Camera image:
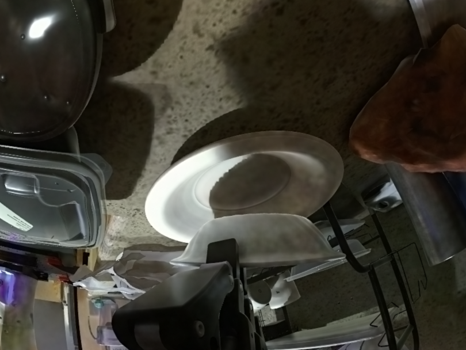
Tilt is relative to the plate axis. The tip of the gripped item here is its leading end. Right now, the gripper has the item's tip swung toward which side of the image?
Right
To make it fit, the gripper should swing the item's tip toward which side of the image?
Left
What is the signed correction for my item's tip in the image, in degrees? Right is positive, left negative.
-13°
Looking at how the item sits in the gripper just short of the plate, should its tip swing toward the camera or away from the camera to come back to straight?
Its tip should swing 12° away from the camera.
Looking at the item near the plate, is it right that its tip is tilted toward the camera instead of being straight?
Yes
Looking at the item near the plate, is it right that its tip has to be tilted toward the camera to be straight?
No
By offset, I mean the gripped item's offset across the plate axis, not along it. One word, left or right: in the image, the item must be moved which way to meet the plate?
left
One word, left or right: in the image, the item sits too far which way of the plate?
right
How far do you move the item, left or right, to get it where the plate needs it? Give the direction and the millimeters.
3.5 mm left
